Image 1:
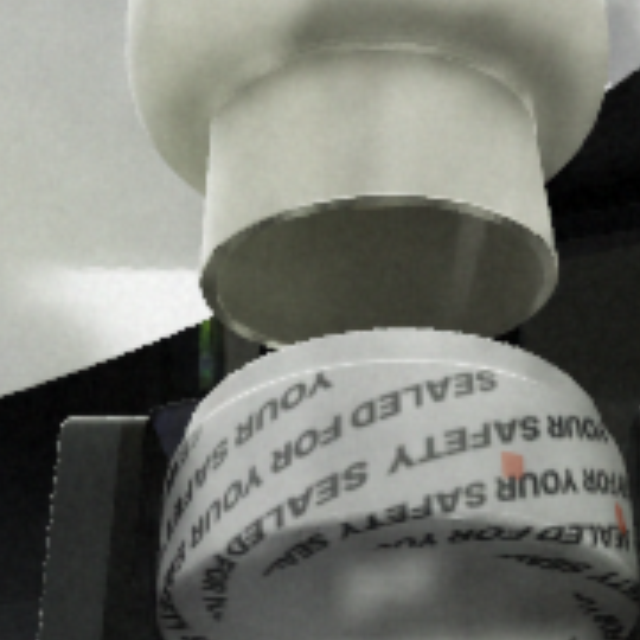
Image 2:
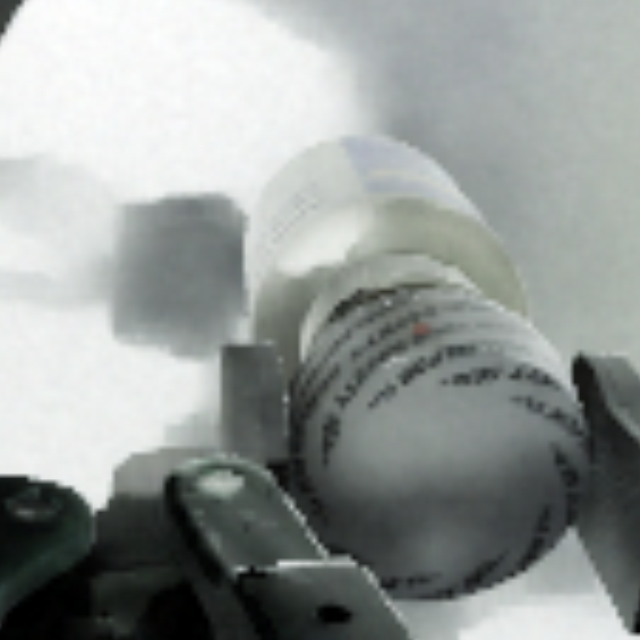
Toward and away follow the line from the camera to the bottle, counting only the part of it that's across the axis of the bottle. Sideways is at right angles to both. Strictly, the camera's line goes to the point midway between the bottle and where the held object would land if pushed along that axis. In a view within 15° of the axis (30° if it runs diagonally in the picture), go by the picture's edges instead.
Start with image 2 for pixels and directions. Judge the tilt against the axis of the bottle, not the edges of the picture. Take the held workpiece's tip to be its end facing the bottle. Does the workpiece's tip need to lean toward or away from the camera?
It needs to lean away from the camera.
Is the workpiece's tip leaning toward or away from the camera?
It's leaning toward the camera.
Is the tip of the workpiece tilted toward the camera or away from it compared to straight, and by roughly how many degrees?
Toward the camera, 11°
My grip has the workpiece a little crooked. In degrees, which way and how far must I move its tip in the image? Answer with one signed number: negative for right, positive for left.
4°
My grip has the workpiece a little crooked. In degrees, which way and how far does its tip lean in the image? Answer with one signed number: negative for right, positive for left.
-4°
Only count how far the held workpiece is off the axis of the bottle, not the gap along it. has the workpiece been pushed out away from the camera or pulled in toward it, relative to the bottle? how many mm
pulled in toward the camera, 2 mm
